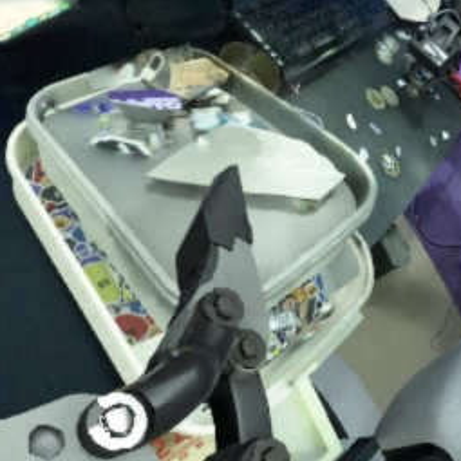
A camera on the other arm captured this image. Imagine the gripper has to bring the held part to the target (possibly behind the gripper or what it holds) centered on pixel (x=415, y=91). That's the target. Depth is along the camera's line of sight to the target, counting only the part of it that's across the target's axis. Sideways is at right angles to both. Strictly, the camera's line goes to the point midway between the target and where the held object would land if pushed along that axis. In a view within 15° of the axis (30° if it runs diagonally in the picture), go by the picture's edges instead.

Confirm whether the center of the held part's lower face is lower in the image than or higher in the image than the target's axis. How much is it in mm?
Hard to tell from this view: somewhere between 12.0 mm higher and 2.0 mm lower. A closer look or another angle would help.
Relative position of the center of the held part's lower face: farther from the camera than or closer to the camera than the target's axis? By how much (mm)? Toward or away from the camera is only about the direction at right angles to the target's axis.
Can't tell exactly from this view: probably between 5.0 mm closer and 25.0 mm farther. I'd look again from closer, or from another side.
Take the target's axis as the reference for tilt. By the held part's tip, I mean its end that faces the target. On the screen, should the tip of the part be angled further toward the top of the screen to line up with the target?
Yes
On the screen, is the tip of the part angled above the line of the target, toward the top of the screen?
No
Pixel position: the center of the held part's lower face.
(419, 83)
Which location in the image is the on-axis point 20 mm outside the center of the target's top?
(421, 83)
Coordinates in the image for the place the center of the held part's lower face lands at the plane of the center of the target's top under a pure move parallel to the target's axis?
(416, 86)
